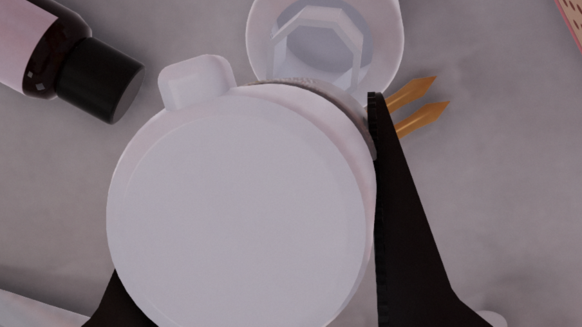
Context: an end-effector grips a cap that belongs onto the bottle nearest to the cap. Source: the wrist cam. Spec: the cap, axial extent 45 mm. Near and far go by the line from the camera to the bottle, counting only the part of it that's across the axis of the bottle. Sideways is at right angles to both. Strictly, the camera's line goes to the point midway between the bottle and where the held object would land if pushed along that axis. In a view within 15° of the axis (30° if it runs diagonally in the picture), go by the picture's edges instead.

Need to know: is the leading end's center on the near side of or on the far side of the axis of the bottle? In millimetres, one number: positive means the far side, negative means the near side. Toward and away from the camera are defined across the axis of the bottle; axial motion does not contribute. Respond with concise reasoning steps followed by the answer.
Leading end at (300, 158), bottle at (312, 66)
Gap along the axis ≈ 36.2 mm
Pushed straight on, it lands at (321, 95)
Its miss has a component of 24.6 px to the far side
Scale that way ≈ 4.74 px/mm
Offset = 24.6 / 4.74 = 5.2 mm
So: 5.2
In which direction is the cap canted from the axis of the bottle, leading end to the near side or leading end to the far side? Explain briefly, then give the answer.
Leading end at (300, 158)
30 mm back along its center line: (264, 196)
If it were straight, that would be at (268, 255)
The difference has a component of 51.0 px to the near side
At about 8.13 px/mm, that's 51.0 / 8.13 = 6.3 mm
Its rear end leans asin(6.3 / 30) = 12° that way, so its leading end points to the far side
So: Far side
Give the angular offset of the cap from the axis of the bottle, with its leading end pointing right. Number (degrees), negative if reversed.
5
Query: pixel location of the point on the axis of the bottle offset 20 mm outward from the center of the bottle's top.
(301, 91)
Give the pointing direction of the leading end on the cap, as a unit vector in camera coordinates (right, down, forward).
[0.10, -0.11, 0.99]
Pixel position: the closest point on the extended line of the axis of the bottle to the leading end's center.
(288, 120)
